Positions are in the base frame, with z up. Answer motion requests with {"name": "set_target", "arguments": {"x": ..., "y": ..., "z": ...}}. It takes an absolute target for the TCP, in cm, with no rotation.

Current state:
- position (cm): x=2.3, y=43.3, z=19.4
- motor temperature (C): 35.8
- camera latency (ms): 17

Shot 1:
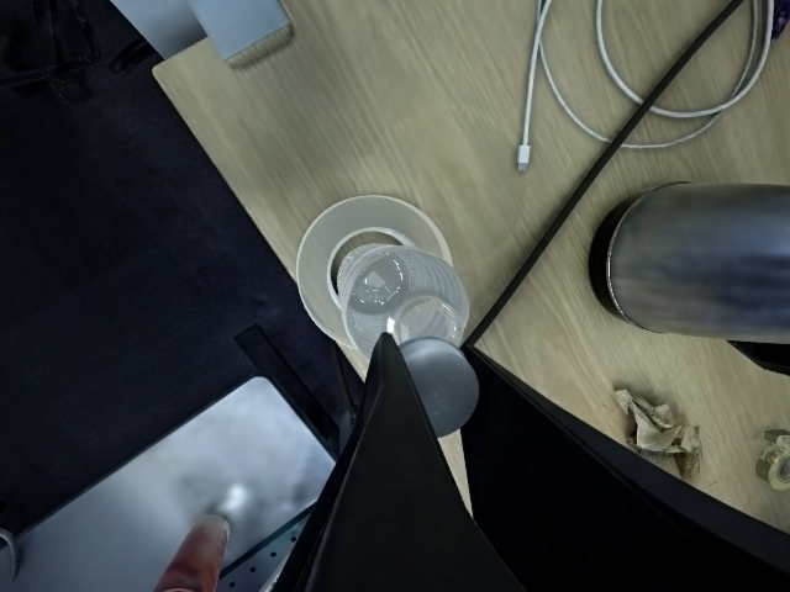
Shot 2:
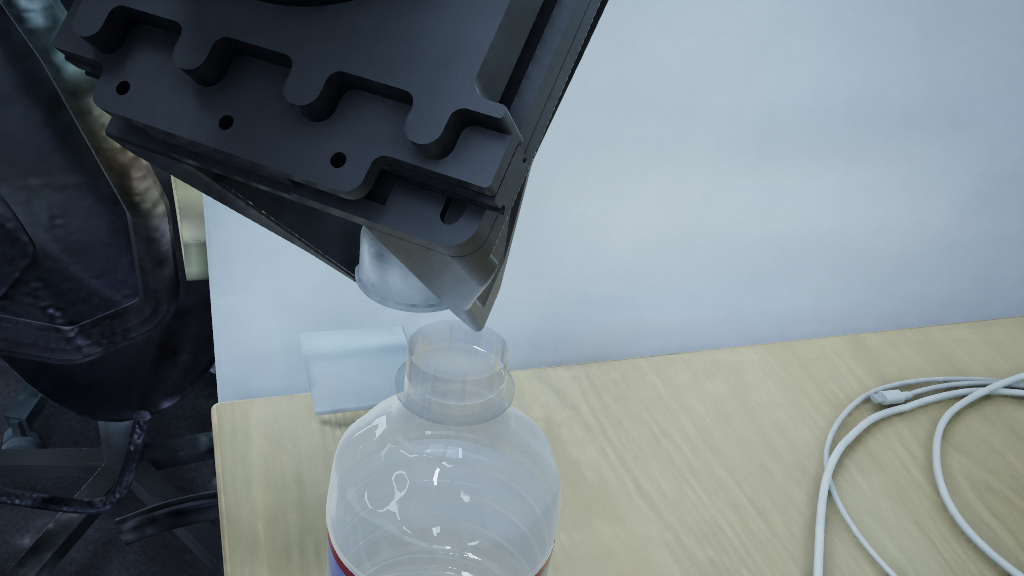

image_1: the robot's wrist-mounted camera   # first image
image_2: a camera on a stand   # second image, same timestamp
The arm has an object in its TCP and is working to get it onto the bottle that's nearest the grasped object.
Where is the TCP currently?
x=2.3, y=43.3, z=19.4
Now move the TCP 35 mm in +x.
{"name": "set_target", "arguments": {"x": 5.8, "y": 43.3, "z": 19.4}}
